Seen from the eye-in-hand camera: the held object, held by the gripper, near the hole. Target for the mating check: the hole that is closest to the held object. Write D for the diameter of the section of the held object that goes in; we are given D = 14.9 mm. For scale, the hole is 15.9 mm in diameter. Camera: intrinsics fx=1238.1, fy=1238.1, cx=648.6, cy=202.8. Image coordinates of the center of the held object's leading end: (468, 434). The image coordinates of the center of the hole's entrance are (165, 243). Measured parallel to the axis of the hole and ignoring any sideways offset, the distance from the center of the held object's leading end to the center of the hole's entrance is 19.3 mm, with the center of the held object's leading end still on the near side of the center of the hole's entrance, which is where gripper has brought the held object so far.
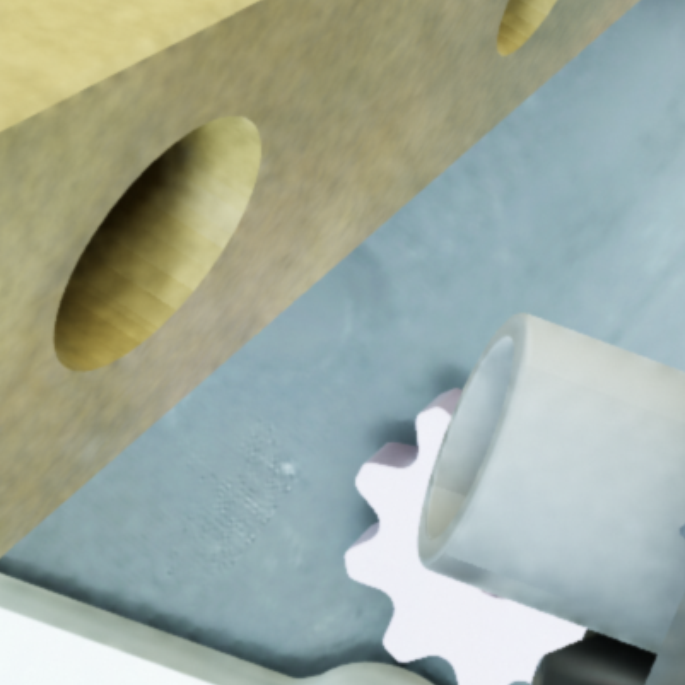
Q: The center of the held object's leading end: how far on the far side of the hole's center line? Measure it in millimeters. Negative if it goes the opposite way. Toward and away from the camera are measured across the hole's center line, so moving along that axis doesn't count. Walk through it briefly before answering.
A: Leading end at (468, 434), hole at (165, 243)
Gap along the axis ≈ 19.3 mm
Pushed straight in, it lands at (162, 242)
Its miss has a component of 3.3 px nearer to the camera
Scale that way ≈ 7.25 px/mm
Offset = 3.3 / 7.25 = 0.5 mm
Answer: -0.5
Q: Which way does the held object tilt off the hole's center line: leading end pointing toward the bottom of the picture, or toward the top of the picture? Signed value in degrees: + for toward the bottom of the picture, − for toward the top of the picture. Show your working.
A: Leading end at (468, 434)
10 mm back along its center line: (639, 497)
If it were straight, that would be at (632, 538)
The difference has a component of 38.7 px toward the top of the picture
At about 19.47 px/mm, that's 38.7 / 19.47 = 2.0 mm
Its tail end leans asin(2.0 / 10) = 12° that way, so its leading end points toward the bottom of the picture
Answer: +12
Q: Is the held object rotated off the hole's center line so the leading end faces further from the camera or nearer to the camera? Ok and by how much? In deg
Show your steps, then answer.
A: If it were straight, the held object would be seen about 84° from end-on
It's seen about 102° from end-on
Its tail end leans 102 - 84 = 18° further from the camera, so its leading end points nearer to the camera
Answer: 18° nearer
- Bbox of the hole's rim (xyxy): [54, 116, 260, 371]
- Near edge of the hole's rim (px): (110, 209)
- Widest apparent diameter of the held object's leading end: 276 px
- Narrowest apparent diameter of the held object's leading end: 54 px
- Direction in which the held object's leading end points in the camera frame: [-0.88, -0.39, -0.26]
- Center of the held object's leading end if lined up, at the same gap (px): (469, 435)
